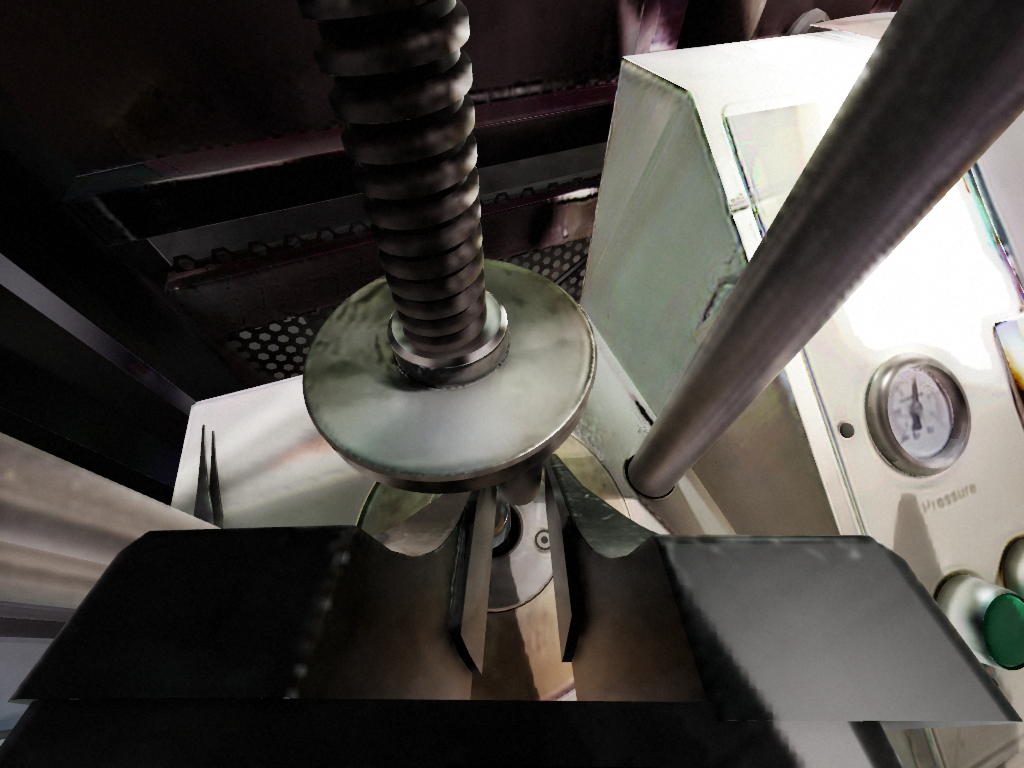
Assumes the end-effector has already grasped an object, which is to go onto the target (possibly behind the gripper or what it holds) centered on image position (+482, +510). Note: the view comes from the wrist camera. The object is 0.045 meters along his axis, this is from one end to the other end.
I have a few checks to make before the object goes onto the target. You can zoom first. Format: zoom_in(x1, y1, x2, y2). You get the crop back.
zoom_in(400, 380, 600, 580)
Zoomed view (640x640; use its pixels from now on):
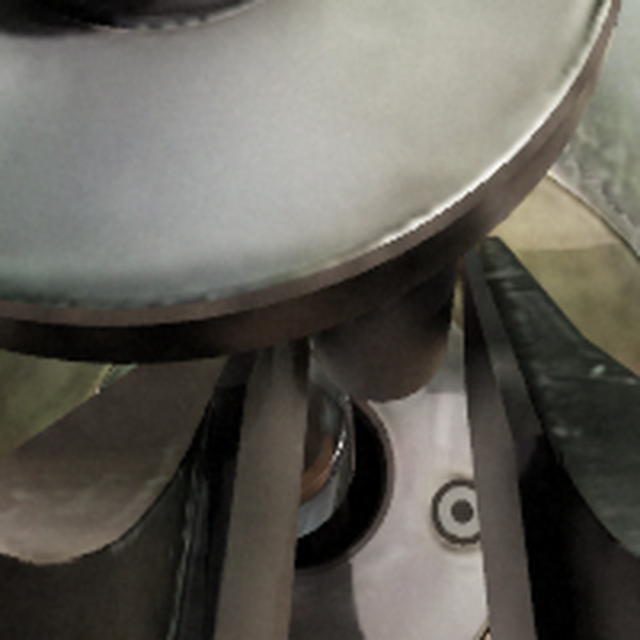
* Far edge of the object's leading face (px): (370, 269)
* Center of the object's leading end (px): (380, 334)
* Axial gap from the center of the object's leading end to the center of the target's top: 11 mm
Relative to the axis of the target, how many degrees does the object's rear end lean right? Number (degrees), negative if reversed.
-1
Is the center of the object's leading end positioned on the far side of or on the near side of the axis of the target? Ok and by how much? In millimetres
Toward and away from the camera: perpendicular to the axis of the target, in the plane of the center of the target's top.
Far side, 5 mm
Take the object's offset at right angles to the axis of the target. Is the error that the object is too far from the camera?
Yes
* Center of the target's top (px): (262, 419)
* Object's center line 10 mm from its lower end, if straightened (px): (380, 304)
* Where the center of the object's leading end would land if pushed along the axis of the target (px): (380, 364)
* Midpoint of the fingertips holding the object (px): (378, 230)
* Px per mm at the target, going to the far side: 7.4
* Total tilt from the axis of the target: 5°
